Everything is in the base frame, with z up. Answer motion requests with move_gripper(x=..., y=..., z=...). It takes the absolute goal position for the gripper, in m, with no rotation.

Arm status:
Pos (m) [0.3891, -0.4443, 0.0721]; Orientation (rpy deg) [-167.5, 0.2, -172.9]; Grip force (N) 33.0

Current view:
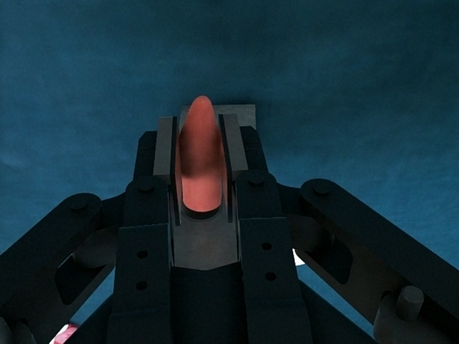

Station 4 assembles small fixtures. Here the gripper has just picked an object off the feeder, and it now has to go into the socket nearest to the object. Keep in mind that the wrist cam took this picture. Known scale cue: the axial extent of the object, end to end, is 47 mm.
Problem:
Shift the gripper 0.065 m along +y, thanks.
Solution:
move_gripper(x=0.3891, y=-0.3793, z=0.0721)
